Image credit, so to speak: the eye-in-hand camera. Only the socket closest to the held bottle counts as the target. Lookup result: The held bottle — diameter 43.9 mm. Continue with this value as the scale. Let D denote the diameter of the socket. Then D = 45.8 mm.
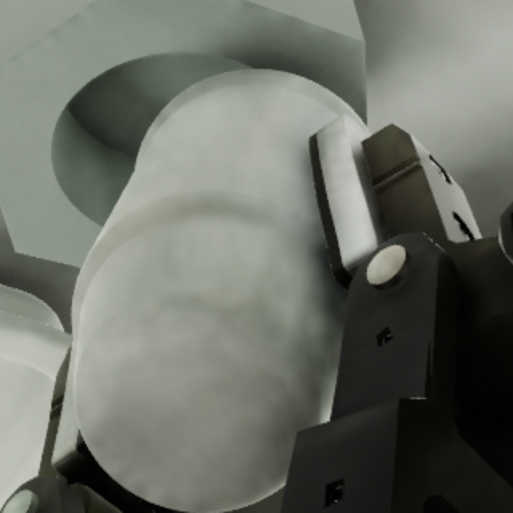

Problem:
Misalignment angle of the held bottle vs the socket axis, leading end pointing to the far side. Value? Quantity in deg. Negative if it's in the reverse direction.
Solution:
22
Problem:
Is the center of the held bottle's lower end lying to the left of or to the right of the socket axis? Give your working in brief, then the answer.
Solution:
Leading end at (260, 187), socket at (180, 155)
Gap along the axis ≈ 10.2 mm
Pushed straight in, it lands at (255, 150)
Its miss has a component of 75.1 px right
Scale that way ≈ 5.52 px/mm
Offset = 75.1 / 5.52 = 13.6 mm
Answer: right
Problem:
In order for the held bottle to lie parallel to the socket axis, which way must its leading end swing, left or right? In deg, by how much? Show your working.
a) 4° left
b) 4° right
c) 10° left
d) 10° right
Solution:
Leading end at (260, 187)
50 mm back along its center line: (218, 329)
If it were straight, that would be at (294, 431)
The difference has a component of 66.3 px left
At about 7.41 px/mm, that's 66.3 / 7.41 = 8.9 mm
Its back end leans asin(8.9 / 50) = 10° that way, so its leading end points right
Answer: c
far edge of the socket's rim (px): (191, 243)
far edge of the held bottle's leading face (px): (261, 300)
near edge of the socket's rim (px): (167, 52)
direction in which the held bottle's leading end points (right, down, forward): [0.07, -0.32, 0.95]
